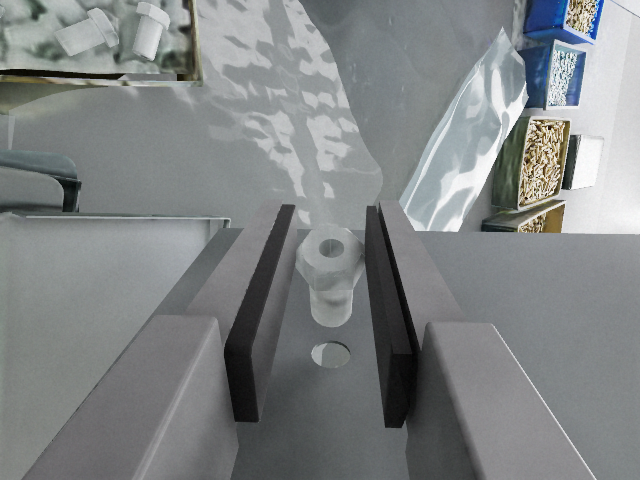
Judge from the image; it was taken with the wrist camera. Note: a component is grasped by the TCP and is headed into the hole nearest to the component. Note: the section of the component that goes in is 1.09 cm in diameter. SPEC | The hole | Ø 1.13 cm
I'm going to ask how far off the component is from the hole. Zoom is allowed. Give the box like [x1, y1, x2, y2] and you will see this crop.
[160, 150, 390, 380]
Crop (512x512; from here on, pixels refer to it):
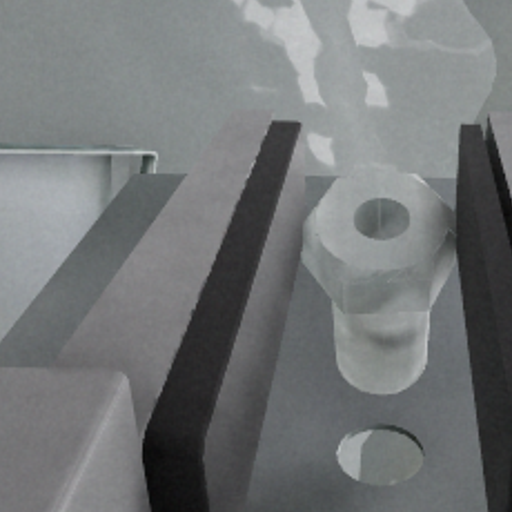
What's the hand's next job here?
Tilt the component's back end 21 degrees away from the viewer, pivoting on its leading end. Then slide it straight in.
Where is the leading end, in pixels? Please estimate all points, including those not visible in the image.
(381, 358)
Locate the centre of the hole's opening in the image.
(380, 453)
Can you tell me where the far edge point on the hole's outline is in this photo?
(380, 424)
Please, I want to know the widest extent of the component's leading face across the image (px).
90 px
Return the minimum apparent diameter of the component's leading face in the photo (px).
76 px
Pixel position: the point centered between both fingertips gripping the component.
(379, 175)
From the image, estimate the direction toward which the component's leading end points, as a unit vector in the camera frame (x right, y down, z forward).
[0.02, 0.70, 0.71]
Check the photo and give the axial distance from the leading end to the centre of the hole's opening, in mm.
15.3 mm
